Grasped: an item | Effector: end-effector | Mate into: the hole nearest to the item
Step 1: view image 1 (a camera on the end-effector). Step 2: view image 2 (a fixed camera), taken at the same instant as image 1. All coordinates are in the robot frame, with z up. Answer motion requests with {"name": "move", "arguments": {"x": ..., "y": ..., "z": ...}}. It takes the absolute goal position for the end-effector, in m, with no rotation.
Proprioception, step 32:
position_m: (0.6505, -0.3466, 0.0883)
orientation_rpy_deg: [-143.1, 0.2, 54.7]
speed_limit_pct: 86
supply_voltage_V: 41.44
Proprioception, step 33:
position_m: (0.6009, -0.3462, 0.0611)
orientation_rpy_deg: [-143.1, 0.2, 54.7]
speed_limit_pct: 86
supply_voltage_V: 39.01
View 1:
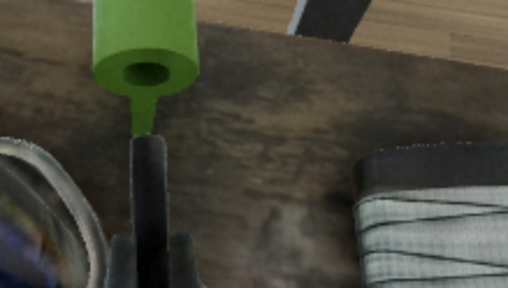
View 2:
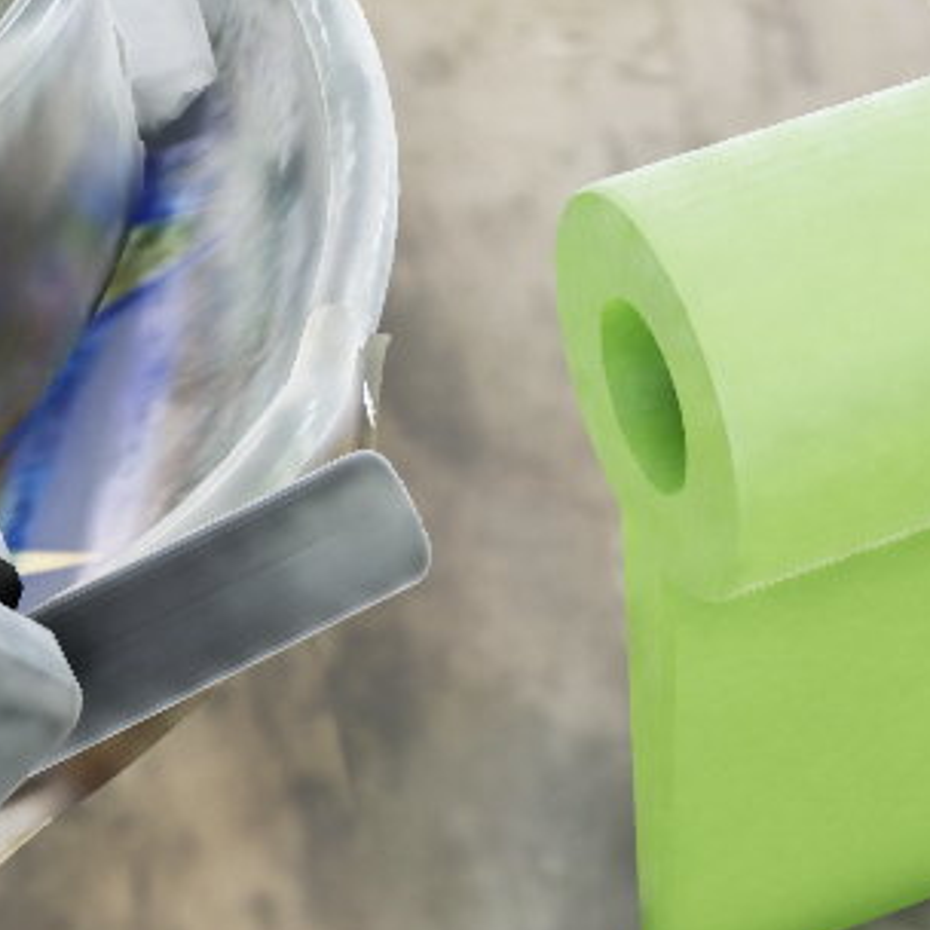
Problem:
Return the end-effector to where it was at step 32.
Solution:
{"name": "move", "arguments": {"x": 0.6505, "y": -0.3466, "z": 0.0883}}
